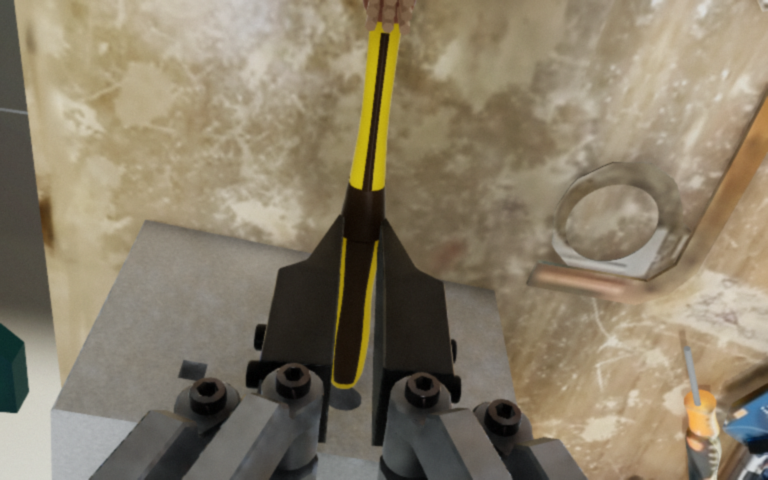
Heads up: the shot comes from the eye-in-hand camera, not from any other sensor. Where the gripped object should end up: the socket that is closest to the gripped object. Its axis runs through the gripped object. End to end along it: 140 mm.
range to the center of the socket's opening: 22.3 cm
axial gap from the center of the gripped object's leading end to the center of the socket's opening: 0.0013 m
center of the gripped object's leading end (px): (342, 385)

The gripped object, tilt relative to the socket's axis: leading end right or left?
right

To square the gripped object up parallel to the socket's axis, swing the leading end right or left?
left
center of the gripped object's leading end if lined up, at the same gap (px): (342, 394)
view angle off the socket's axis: 43.4°
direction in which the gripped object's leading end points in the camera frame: [-0.11, 0.73, 0.68]
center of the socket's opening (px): (341, 396)

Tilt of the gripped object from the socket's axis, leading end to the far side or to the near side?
far side
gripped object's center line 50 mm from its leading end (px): (356, 271)

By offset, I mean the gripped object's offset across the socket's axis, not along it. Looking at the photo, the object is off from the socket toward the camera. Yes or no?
No

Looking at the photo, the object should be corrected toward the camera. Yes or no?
Yes
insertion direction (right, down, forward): [-0.25, 0.79, 0.56]
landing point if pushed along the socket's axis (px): (342, 388)
